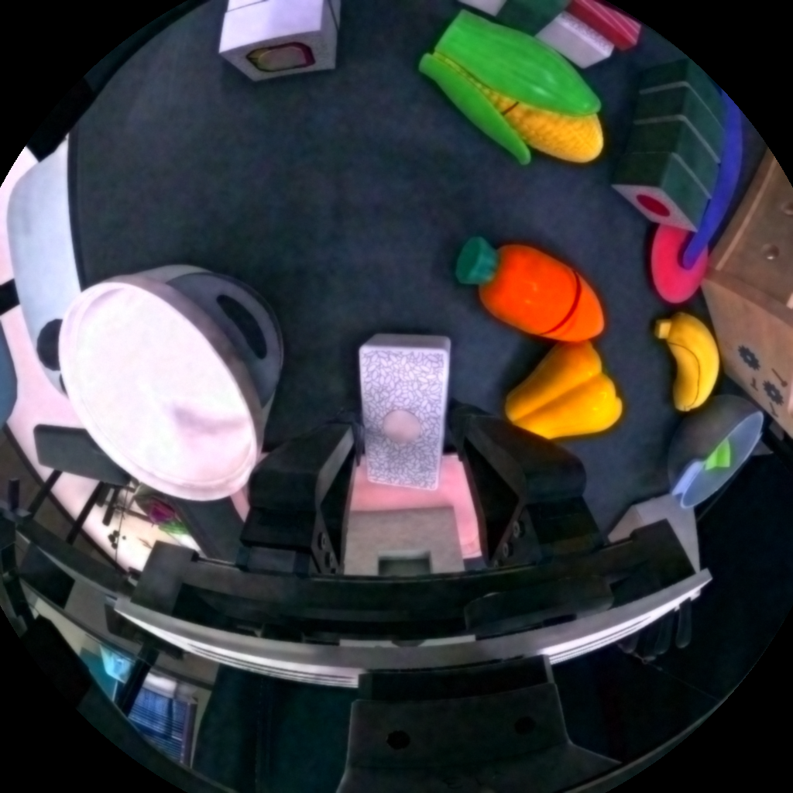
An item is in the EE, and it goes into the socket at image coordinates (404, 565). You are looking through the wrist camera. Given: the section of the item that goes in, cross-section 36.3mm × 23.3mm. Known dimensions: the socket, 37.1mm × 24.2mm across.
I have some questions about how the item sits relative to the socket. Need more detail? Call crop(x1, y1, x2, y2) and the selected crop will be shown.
crop(170, 210, 580, 620)
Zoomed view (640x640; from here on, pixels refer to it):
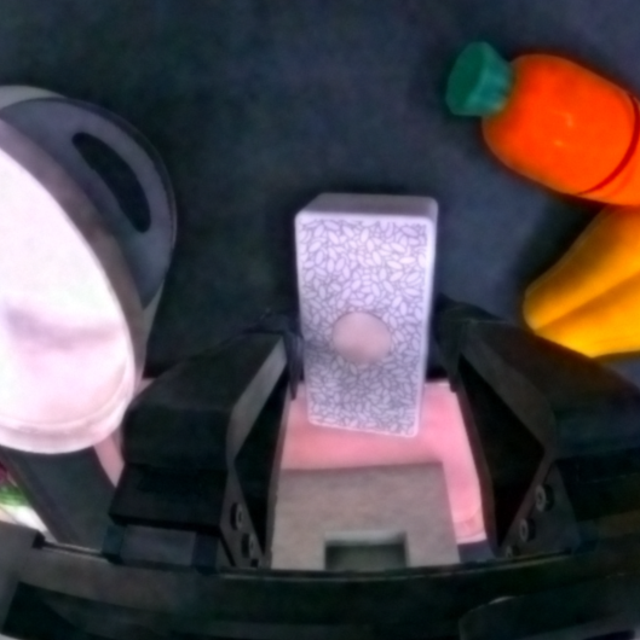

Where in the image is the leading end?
x=368, y=411

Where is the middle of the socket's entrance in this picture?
x=366, y=554

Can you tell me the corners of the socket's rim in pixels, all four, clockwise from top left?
x=323, y=531, x=406, y=528, x=411, y=576, x=323, y=580

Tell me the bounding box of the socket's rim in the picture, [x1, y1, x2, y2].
[323, 528, 411, 580]

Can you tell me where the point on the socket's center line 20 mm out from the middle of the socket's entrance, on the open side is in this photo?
x=366, y=534

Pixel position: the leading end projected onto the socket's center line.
x=368, y=455

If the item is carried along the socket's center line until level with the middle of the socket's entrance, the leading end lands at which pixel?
x=366, y=518

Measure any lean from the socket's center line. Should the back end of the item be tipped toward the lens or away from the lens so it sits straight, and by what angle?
Toward the lens, 9.7°

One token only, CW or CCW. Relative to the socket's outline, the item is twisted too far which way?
CW

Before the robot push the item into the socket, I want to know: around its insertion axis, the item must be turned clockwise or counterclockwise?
Counterclockwise

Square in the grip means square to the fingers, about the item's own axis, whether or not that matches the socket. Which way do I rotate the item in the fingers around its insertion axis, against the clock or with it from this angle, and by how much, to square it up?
Against the clock, 12.6°

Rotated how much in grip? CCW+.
-12.6°

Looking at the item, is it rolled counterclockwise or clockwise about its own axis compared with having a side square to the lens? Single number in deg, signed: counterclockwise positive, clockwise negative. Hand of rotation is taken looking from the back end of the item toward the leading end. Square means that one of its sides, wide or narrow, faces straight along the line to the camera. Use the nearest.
-10.1

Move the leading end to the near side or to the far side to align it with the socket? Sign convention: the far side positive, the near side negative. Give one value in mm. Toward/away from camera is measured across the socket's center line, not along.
-18.6

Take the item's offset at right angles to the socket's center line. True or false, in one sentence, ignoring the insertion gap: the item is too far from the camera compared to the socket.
True, it is too far from the camera.
